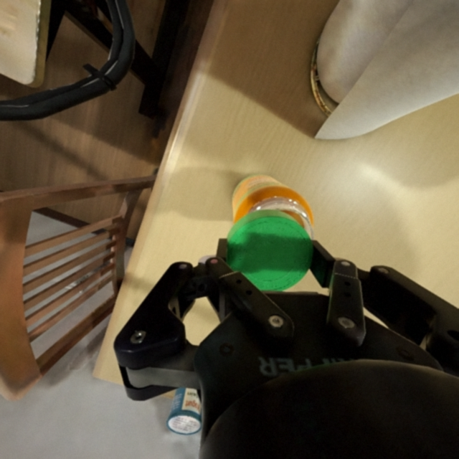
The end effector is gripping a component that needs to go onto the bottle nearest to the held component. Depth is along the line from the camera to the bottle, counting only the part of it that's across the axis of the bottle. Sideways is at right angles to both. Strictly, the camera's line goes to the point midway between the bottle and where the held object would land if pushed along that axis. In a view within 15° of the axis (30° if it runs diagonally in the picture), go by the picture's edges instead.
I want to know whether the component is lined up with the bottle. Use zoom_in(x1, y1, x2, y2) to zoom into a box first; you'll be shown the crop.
zoom_in(170, 150, 340, 320)
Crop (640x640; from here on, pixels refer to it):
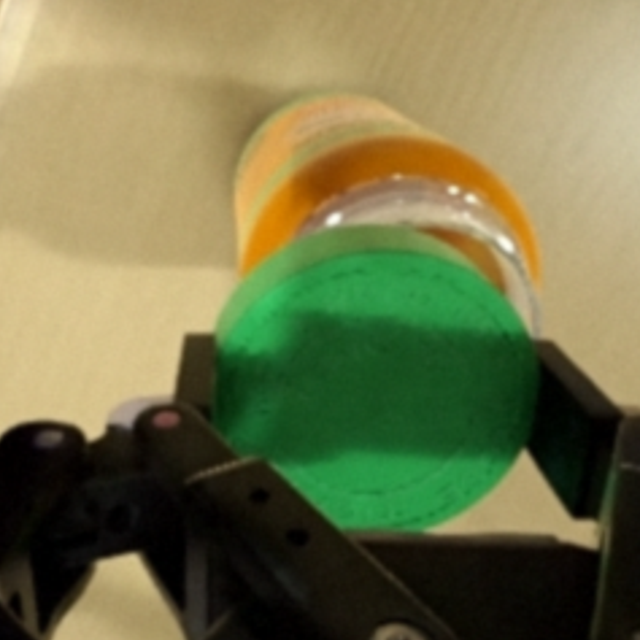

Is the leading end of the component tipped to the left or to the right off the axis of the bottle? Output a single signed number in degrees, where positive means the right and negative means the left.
0
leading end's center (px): (357, 370)
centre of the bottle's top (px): (417, 339)
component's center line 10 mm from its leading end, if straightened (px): (365, 390)
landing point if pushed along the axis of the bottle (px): (348, 344)
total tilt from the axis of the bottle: 1 deg
